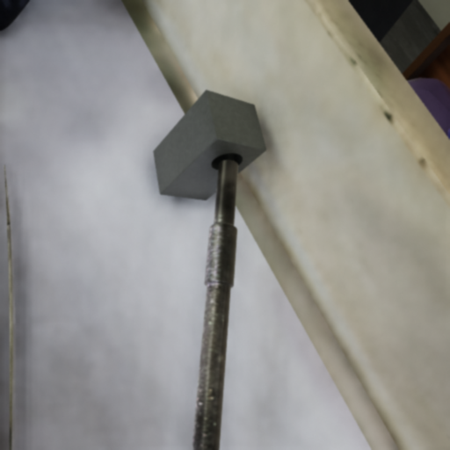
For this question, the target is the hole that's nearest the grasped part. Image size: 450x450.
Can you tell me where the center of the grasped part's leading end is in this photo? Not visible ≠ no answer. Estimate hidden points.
(228, 164)
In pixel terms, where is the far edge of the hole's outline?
(228, 169)
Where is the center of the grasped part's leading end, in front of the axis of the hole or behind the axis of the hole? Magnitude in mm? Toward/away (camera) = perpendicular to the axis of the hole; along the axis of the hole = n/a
2.7 mm in front
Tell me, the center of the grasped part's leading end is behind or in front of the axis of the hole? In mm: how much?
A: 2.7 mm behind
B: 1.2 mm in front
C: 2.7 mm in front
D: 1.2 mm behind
C
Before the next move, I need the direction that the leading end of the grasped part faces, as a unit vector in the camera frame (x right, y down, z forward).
[0.07, -0.92, 0.39]
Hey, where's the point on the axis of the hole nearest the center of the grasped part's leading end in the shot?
(228, 167)
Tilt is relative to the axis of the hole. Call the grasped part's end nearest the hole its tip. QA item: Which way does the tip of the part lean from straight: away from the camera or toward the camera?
The tip leans 3° away from the camera.
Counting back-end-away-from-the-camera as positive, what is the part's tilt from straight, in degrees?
-3 degrees
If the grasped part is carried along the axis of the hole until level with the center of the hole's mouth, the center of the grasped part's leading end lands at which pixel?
(227, 158)
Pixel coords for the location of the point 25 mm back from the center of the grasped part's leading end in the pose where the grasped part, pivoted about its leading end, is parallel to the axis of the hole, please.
(240, 216)
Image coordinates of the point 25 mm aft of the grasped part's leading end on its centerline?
(224, 217)
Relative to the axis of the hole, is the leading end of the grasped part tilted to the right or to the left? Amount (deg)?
15 degrees right
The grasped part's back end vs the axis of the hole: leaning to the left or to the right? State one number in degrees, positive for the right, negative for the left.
-15
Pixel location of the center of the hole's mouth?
(227, 162)
